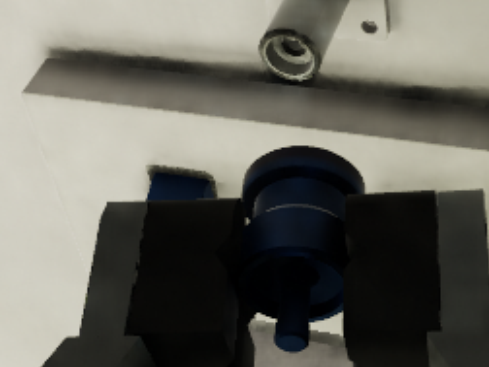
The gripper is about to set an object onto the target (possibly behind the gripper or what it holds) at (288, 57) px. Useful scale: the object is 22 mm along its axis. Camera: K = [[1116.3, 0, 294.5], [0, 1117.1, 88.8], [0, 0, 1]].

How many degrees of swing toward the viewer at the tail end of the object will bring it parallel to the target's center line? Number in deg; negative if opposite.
-4

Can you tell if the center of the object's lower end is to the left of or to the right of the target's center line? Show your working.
Leading end at [304, 186], target at [288, 57]
Gap along the axis ≈ 18.5 mm
Pushed straight on, it lands at [346, 83]
Its miss has a component of 63.8 px to the right
Scale that way ≈ 7.82 px/mm
Offset = 63.8 / 7.82 = 8.2 mm
Final answer: right

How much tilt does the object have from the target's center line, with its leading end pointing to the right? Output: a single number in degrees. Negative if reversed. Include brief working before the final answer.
Leading end at [304, 186]
20 mm back along its center line: [292, 329]
If it were straight, that would be at [247, 322]
The difference has a component of 43.2 px to the right
At about 9.68 px/mm, that's 43.2 / 9.68 = 4.5 mm
Its tail end leans asin(4.5 / 20) = 13° that way, so its leading end points to the left
Final answer: -13
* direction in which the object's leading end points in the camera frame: [0.07, -0.67, 0.74]
